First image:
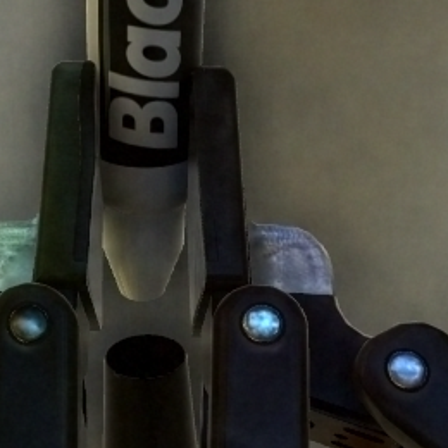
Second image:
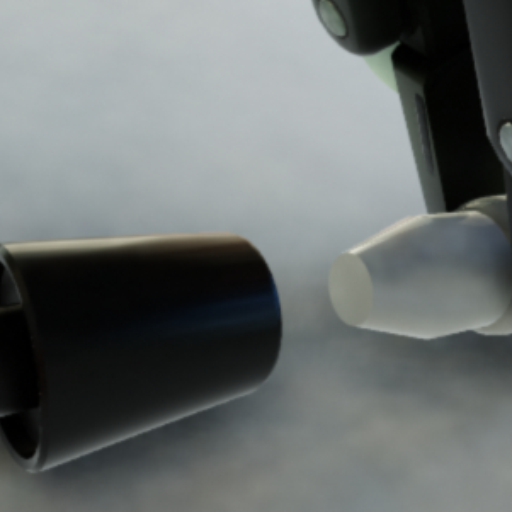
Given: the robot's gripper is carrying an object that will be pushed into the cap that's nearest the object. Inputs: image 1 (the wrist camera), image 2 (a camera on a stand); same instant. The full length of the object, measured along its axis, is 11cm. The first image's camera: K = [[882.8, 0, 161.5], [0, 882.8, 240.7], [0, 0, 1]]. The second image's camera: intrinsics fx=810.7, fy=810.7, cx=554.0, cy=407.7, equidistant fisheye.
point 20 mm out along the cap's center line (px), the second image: (385, 286)
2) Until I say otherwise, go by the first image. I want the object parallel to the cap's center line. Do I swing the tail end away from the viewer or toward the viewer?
away
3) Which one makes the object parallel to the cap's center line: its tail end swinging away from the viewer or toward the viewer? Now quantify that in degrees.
3.3° away
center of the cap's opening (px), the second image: (236, 312)
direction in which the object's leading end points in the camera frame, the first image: [-0.02, 0.87, 0.49]
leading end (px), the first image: (142, 289)
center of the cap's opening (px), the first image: (145, 355)
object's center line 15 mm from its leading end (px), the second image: (450, 272)
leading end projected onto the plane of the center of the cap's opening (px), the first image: (145, 357)
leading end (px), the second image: (350, 289)
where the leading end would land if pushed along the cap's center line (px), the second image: (237, 309)
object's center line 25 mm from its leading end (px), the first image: (143, 161)
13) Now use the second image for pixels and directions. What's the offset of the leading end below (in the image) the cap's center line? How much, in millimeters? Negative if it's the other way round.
-0.3
